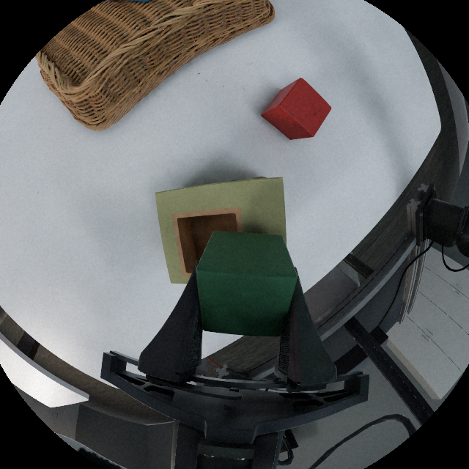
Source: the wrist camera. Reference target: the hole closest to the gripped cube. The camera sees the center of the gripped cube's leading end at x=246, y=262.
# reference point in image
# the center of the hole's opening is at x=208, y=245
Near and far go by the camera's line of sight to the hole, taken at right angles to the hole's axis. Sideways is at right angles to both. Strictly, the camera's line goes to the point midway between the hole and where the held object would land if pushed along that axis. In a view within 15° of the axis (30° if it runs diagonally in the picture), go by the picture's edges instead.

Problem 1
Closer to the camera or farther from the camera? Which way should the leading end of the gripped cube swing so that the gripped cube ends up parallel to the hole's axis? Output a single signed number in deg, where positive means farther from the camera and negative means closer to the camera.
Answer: 7
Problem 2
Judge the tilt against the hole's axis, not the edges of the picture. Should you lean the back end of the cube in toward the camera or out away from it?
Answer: toward
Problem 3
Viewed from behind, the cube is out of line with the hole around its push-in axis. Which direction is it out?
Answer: Clockwise
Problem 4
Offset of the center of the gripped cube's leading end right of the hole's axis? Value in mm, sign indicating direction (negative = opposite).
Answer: 32
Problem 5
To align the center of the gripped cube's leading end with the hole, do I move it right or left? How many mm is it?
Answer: 32 mm left
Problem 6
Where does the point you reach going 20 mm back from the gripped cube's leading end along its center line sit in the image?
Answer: x=244, y=277
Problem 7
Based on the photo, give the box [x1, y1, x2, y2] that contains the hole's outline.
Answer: [176, 212, 241, 273]
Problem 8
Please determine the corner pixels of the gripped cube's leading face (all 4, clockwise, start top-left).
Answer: x=213, y=229, x=283, y=234, x=273, y=288, x=214, y=284
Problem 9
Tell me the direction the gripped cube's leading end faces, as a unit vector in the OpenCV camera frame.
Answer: [0.09, -0.39, 0.91]
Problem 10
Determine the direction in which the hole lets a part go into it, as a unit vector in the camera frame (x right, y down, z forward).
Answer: [0.16, -0.23, 0.96]
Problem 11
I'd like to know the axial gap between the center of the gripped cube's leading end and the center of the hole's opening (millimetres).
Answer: 11
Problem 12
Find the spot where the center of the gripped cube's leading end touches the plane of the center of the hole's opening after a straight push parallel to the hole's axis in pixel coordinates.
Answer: x=247, y=257
